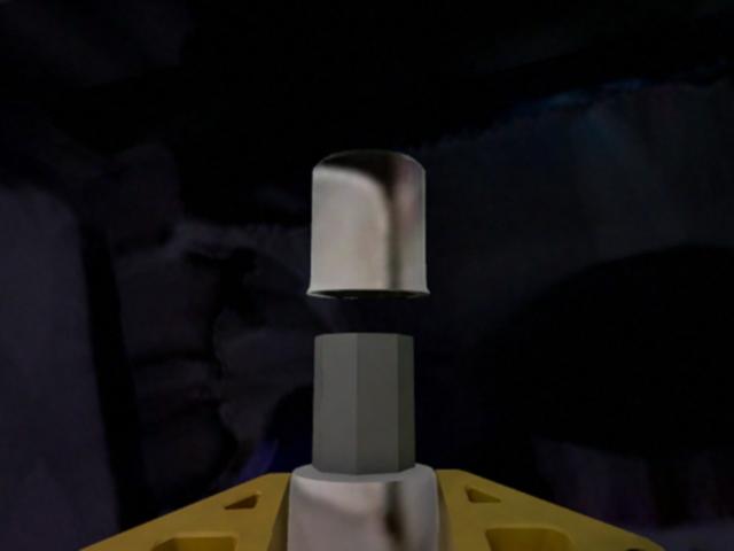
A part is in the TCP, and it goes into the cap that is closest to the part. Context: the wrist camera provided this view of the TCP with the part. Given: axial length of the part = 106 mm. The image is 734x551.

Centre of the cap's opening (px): (368, 294)
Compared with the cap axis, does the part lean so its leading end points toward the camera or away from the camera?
Away
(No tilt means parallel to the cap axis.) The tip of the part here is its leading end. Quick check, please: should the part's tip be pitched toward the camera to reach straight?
Yes
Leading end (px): (363, 336)
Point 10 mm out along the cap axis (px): (368, 347)
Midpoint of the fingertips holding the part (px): (364, 488)
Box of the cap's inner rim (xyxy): [319, 290, 416, 297]
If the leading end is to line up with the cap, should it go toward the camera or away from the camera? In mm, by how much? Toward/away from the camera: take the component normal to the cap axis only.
Can't tell exactly from this view: somewhere between 3.0 mm toward and 9.0 mm away. A closer look or another angle would help.
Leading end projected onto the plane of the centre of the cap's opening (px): (363, 291)
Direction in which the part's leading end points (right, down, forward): [-0.01, -0.98, 0.20]
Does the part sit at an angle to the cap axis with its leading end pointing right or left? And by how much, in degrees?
Left, 1°
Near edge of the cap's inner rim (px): (368, 290)
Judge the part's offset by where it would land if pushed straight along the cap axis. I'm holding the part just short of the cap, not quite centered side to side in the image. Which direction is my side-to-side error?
Leftward.
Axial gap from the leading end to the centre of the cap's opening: 8.0 mm
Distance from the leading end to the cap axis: 7.0 mm
